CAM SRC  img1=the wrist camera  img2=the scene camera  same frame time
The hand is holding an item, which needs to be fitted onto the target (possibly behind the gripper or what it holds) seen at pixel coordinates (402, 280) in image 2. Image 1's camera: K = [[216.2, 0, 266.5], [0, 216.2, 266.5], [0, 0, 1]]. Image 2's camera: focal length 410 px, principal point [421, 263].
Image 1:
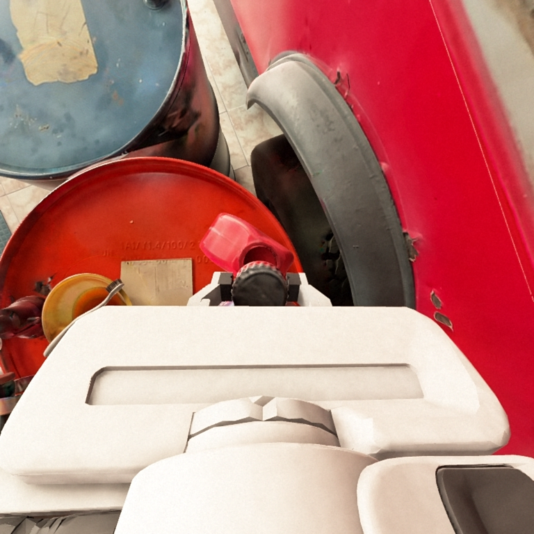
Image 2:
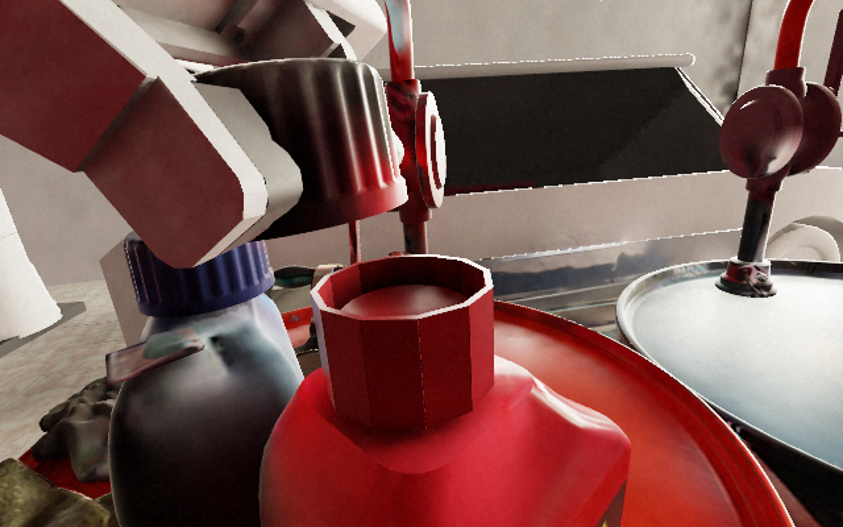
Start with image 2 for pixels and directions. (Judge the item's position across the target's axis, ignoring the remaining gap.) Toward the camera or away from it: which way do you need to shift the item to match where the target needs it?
Toward
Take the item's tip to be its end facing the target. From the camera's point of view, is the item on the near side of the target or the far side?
The far side.
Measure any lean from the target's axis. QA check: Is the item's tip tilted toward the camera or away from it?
The tip is tilted 2° toward the camera.
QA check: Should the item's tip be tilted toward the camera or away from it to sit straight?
The tip should be tilted 2° away from the camera.
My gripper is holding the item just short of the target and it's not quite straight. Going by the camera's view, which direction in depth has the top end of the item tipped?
Away from the camera
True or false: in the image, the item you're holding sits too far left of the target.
True
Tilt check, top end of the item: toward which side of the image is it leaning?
Left
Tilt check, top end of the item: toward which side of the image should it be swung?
Right
